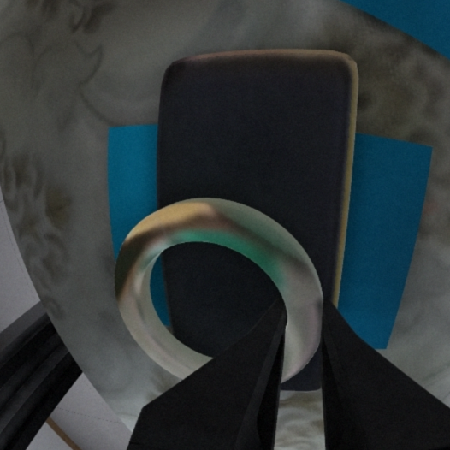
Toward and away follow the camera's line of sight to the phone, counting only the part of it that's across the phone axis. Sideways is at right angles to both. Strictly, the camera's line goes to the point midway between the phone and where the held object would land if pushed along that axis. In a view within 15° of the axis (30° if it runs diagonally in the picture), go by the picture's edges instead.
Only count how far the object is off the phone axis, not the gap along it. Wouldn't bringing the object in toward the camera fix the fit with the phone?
Yes
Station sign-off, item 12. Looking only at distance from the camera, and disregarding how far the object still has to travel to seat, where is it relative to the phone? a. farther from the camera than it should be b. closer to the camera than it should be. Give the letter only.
a
